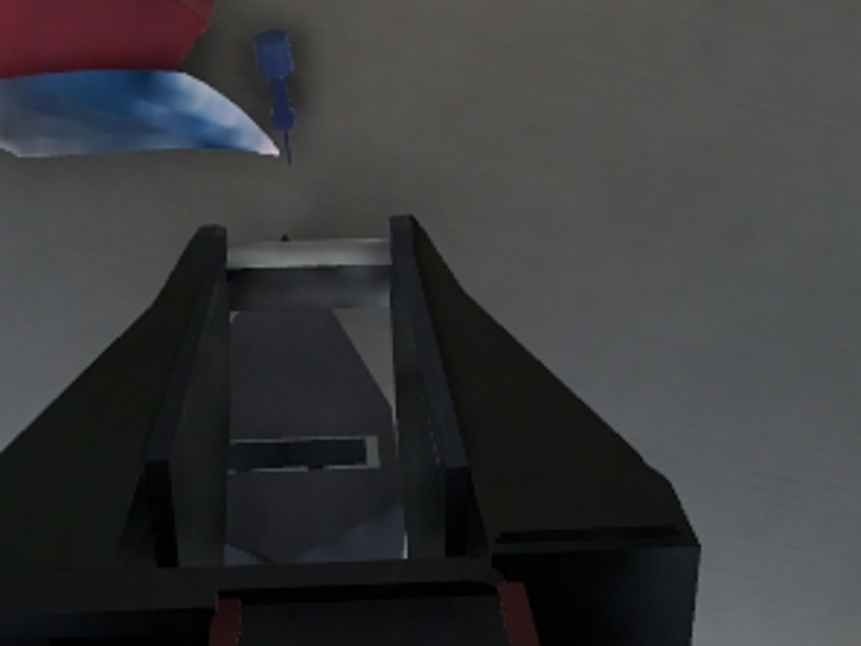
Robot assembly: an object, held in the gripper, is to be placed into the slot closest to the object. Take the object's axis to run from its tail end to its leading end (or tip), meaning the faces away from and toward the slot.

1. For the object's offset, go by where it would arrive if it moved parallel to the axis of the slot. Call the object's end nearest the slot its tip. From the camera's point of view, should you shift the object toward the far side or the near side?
The near side

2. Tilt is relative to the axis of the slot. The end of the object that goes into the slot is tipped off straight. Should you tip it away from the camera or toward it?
toward

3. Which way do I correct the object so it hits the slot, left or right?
left
